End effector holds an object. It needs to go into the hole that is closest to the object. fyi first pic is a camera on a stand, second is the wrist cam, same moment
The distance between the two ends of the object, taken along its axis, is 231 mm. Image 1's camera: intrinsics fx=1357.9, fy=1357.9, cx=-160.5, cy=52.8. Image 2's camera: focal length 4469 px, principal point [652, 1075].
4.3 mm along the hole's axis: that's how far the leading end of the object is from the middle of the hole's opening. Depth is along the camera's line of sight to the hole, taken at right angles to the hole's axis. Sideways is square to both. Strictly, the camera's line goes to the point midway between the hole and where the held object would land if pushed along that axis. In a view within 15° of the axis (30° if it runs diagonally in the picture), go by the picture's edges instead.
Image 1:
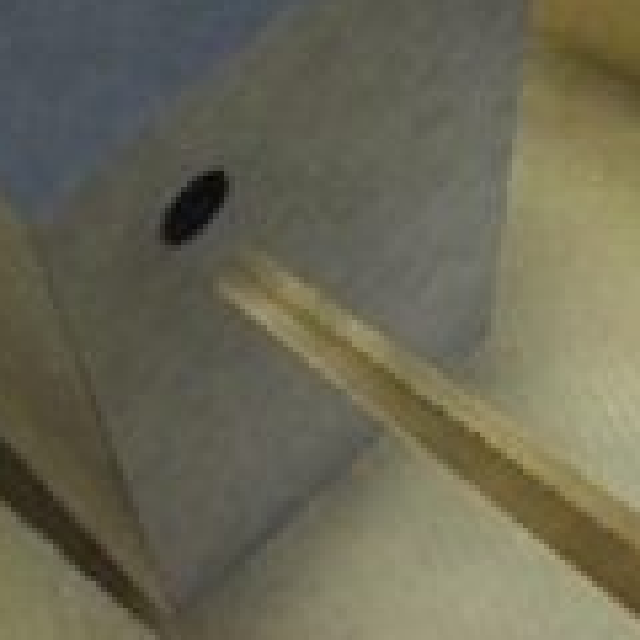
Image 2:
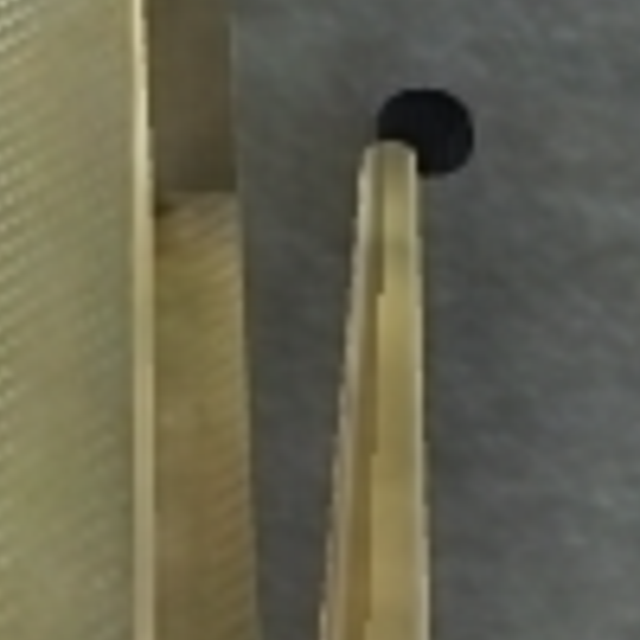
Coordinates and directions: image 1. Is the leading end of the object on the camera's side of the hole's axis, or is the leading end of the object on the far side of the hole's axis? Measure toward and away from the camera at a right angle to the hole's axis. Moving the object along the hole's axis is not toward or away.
Camera's side
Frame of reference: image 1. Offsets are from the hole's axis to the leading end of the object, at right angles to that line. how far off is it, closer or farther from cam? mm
closer, 0.9 mm
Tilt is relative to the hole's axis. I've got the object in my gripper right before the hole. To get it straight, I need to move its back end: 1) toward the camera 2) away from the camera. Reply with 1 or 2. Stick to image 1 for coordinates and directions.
1
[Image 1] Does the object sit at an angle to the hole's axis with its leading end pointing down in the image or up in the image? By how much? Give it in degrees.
Down, 3°
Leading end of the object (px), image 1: [231, 266]
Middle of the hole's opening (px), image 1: [195, 207]
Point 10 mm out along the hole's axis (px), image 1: [332, 317]
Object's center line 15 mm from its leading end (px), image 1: [476, 445]
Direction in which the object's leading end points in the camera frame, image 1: [-0.61, -0.48, 0.62]
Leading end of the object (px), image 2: [389, 165]
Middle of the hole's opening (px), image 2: [425, 133]
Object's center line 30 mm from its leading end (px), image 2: [379, 481]
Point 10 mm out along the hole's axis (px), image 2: [410, 225]
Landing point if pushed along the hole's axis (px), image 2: [396, 125]
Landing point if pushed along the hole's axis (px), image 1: [175, 220]
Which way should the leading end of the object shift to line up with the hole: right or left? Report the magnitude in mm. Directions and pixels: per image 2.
Right, 1.6 mm
